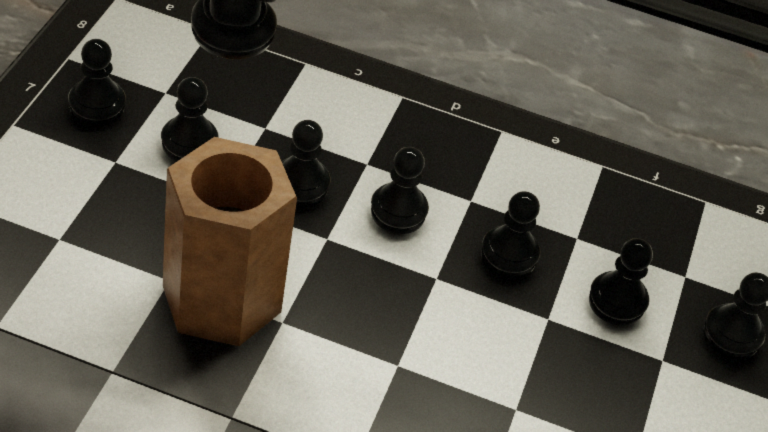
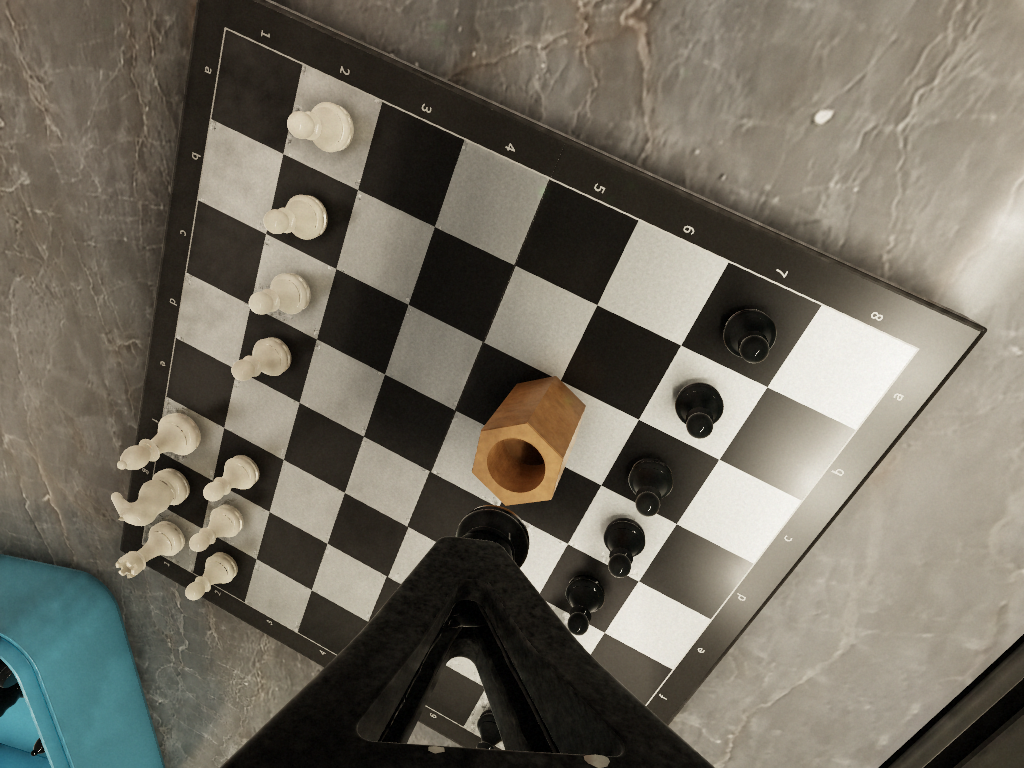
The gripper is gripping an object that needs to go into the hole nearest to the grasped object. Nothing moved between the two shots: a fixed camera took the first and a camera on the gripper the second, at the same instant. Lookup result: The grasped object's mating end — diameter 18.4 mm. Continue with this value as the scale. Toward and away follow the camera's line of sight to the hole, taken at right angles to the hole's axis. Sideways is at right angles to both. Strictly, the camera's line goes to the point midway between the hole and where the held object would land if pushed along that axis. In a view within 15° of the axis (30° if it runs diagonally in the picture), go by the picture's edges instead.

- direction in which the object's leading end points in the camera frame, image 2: [0.26, -0.35, 0.90]

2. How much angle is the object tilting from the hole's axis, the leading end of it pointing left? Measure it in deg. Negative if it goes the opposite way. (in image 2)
1
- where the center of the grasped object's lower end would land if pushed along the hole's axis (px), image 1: (222, 163)
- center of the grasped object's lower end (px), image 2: (496, 533)
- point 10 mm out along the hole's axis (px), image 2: (507, 481)
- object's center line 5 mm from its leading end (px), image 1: (234, 16)

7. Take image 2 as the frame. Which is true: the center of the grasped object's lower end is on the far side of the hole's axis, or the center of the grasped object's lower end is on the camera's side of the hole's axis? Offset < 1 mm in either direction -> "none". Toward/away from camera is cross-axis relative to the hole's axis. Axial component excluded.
camera's side

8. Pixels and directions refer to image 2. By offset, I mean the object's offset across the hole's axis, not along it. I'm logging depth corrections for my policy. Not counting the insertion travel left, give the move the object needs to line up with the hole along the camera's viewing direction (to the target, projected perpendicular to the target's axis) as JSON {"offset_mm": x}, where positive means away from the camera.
{"offset_mm": 4.6}
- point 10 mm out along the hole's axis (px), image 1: (234, 151)
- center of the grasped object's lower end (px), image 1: (232, 34)
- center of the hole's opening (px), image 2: (515, 465)
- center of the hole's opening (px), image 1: (232, 181)
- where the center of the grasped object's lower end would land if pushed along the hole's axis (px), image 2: (534, 461)
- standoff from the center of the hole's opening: 4.01 cm
